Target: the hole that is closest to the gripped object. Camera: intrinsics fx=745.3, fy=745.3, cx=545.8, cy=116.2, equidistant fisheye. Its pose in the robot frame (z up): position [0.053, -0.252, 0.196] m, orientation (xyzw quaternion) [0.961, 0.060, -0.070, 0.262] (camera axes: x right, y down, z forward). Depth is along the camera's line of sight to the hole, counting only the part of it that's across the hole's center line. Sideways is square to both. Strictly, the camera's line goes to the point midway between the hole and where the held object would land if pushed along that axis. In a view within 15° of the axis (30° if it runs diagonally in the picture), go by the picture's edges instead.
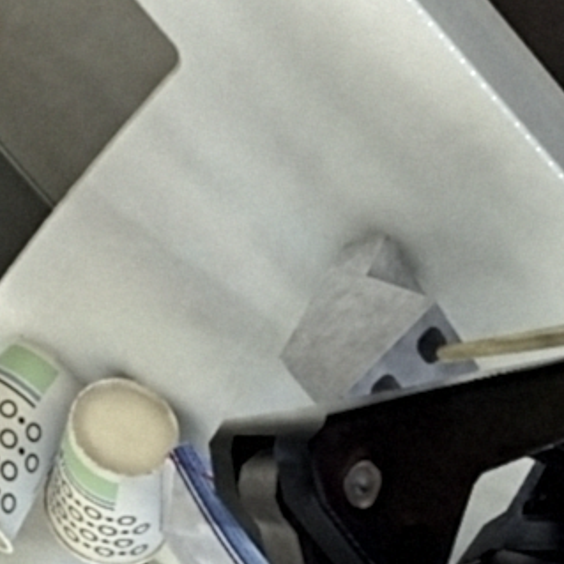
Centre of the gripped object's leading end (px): [443, 354]
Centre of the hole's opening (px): [432, 345]
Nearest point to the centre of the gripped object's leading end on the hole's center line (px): [437, 347]
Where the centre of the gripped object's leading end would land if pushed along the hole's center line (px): [438, 352]

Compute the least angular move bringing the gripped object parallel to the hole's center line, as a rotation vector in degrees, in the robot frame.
[12, -9, -12]

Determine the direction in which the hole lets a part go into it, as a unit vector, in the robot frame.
[-0.78, -0.40, -0.48]

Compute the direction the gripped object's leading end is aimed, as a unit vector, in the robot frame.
[-0.72, -0.64, -0.25]

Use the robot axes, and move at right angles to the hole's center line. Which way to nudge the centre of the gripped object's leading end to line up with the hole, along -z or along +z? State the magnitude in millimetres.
0 mm

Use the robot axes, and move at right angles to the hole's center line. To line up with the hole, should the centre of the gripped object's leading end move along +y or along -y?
+y

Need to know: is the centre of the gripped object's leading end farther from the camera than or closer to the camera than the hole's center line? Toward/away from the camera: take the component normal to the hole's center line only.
Farther

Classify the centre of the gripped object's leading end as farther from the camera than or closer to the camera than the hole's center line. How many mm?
3 mm farther
